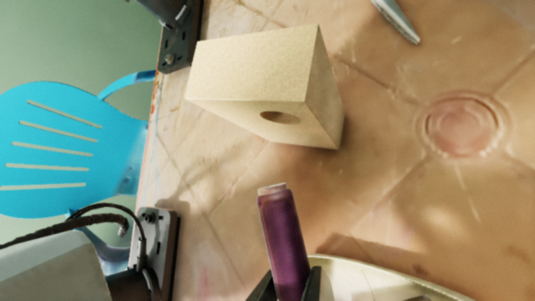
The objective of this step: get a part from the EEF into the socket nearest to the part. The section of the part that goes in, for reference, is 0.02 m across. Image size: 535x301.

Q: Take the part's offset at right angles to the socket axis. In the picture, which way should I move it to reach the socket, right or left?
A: left
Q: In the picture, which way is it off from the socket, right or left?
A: right
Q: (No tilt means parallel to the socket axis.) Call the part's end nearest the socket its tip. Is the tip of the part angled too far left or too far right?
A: Too far left
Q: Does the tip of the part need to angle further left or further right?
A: Further right
